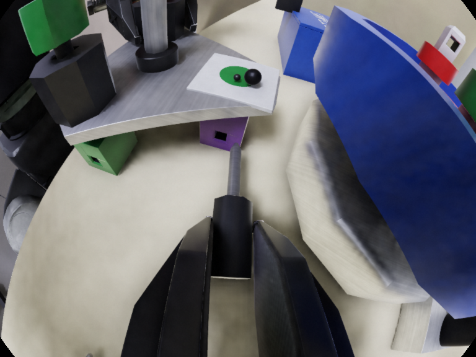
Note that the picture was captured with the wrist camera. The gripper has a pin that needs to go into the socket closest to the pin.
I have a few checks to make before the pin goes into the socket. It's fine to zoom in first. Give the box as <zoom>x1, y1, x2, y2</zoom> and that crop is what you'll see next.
<zoom>180, 110, 280, 210</zoom>
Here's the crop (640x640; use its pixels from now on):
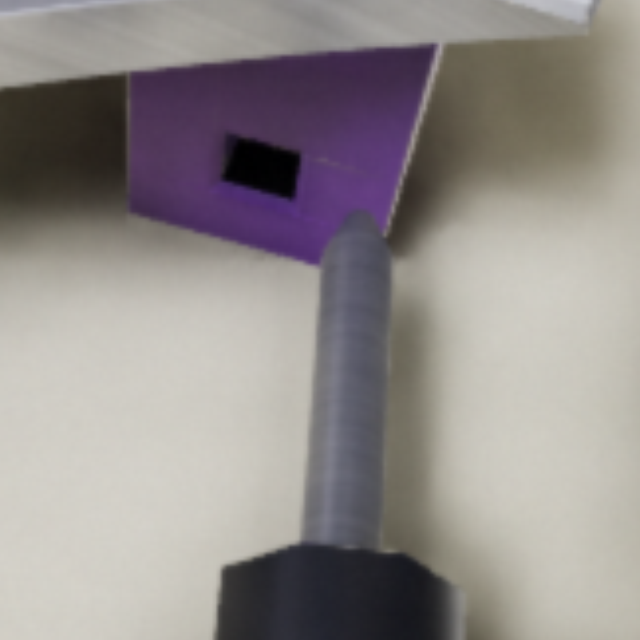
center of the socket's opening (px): (258, 171)
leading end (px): (360, 216)
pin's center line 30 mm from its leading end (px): (337, 606)
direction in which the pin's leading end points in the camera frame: [0.04, -0.86, 0.51]
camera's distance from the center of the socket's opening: 10.0 cm
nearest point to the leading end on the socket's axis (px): (233, 233)
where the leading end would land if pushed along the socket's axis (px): (381, 152)
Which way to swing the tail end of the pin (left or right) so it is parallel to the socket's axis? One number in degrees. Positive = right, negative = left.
-11
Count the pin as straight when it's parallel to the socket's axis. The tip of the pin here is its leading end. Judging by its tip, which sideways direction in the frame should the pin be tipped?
Right
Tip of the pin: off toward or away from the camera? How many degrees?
Away, 4°
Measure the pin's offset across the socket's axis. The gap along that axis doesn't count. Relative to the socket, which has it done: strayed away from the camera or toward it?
toward
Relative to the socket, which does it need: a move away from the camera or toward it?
away
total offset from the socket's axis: 11.0 mm
